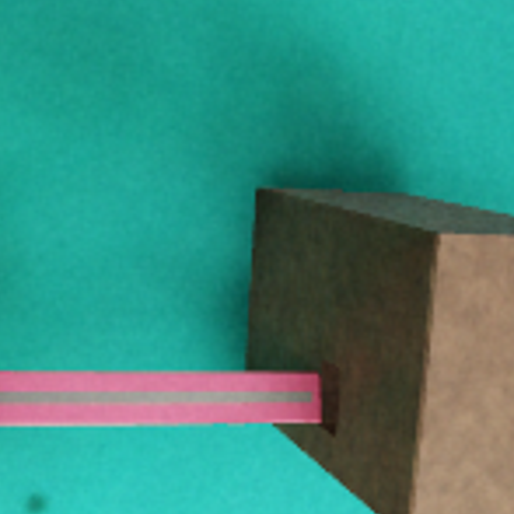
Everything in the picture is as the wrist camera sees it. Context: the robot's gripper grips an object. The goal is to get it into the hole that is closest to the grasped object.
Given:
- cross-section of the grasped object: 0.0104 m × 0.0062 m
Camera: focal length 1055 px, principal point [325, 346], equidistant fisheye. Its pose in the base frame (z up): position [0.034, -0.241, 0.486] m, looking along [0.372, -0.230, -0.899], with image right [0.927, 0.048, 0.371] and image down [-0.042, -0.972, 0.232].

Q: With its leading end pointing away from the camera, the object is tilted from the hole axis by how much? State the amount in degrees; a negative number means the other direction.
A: 0
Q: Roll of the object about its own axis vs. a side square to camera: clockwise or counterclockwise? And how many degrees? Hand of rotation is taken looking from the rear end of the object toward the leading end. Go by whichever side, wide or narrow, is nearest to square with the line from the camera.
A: Unclear from this view: probably between 3° clockwise and 30° counterclockwise. A closer look or another angle would help.
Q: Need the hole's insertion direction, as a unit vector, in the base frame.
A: [1.00, -0.03, 0.00]
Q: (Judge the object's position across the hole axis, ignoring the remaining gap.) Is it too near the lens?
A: No
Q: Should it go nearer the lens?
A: Yes
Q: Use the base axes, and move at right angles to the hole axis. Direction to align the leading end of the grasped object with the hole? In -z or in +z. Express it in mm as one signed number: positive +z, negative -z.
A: 5.2
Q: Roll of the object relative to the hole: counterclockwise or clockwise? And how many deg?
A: Unclear from this view: somewhere between 5° counterclockwise and 38° counterclockwise. I'd look again from closer, or from another side.
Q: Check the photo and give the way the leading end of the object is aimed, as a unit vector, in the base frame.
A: [1.00, -0.05, 0.01]
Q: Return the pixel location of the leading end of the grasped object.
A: [316, 397]
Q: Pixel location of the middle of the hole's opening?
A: [329, 397]
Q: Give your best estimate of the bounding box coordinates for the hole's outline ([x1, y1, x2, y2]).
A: [318, 358, 341, 438]
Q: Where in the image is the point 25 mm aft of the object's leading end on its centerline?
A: [200, 398]
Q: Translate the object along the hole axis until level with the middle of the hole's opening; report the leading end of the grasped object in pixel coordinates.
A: [320, 397]
